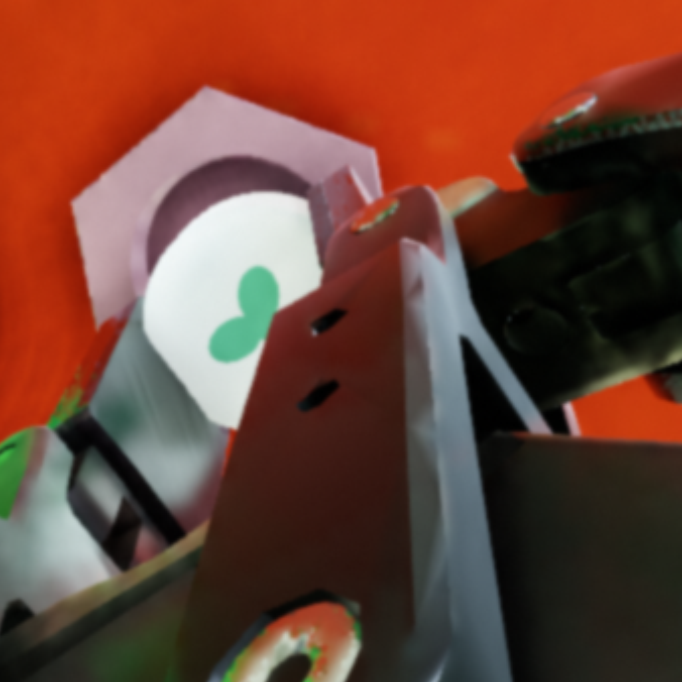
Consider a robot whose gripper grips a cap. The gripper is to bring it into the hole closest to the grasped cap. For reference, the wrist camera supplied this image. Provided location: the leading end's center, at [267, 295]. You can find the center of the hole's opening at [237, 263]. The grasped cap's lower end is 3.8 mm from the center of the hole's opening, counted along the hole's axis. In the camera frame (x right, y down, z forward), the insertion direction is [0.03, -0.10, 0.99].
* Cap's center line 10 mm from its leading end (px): [262, 311]
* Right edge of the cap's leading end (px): [372, 294]
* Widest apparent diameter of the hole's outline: 216 px
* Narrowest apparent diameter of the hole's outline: 211 px
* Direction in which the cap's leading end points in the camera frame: [-0.01, -0.18, 0.98]
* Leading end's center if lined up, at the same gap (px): [233, 266]
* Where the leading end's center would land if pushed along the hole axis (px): [270, 291]
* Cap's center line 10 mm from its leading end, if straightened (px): [259, 305]
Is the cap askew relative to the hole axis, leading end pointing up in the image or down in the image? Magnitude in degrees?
5 degrees up
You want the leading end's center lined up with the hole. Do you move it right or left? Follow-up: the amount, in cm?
0.50 cm left
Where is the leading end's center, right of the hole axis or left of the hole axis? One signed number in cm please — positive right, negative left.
0.50
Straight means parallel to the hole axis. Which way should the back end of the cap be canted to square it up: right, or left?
It should be canted left.
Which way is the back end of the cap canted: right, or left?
It's canted right.
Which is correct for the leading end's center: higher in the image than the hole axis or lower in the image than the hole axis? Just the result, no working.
Lower
